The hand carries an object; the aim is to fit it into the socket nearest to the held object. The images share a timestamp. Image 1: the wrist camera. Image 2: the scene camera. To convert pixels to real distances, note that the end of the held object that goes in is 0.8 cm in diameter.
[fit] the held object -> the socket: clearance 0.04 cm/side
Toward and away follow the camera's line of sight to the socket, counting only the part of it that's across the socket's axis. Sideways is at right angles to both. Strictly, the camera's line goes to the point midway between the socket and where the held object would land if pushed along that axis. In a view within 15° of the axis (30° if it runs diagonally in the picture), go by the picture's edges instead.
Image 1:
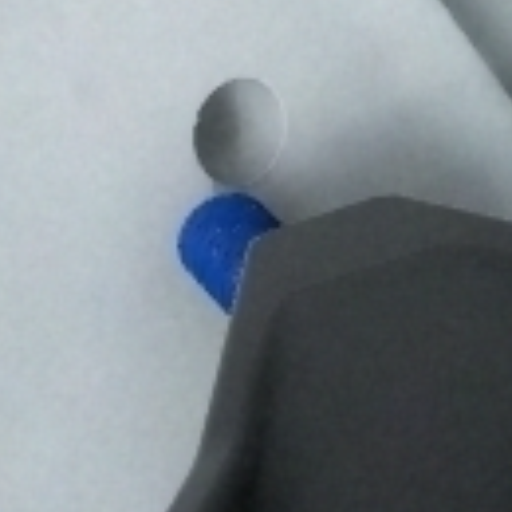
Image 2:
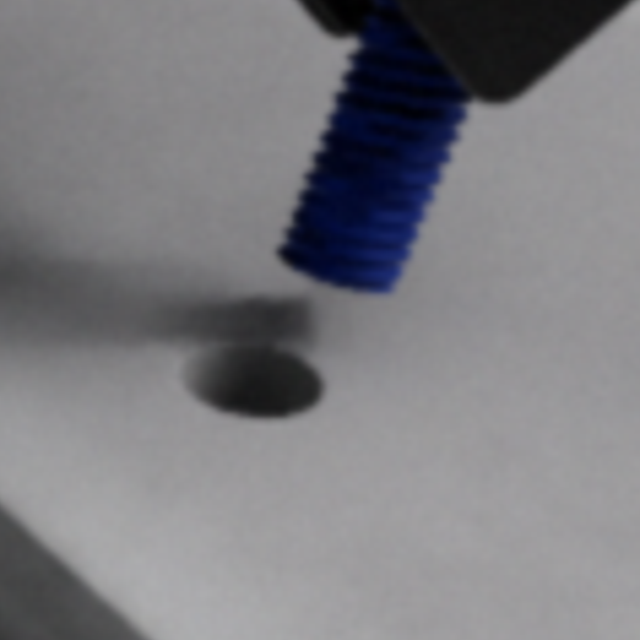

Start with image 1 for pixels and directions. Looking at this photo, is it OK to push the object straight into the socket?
No. Tilt the object's back end 14 degrees up in the image and 3 degrees away from the camera, pivoting on its leading end. Shift the object 8.5 mm up in the image and 1.6 mm away from the camera. Then slide it straight in.

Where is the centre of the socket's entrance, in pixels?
[240, 131]

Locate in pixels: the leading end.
[222, 234]

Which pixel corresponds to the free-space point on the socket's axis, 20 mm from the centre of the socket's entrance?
[386, 175]

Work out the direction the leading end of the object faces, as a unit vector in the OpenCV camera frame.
[-0.46, -0.36, 0.81]

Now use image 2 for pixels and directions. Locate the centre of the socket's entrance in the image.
[249, 377]

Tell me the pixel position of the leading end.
[335, 272]

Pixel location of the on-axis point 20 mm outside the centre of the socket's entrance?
[322, 84]

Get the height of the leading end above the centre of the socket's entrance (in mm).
4.5

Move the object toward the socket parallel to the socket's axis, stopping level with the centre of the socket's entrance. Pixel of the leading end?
[319, 329]

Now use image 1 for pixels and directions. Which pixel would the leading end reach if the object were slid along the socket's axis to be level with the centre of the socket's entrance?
[193, 223]

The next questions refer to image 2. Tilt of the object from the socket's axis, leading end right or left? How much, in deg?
6 degrees left

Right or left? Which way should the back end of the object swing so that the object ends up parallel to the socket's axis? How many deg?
6 degrees left
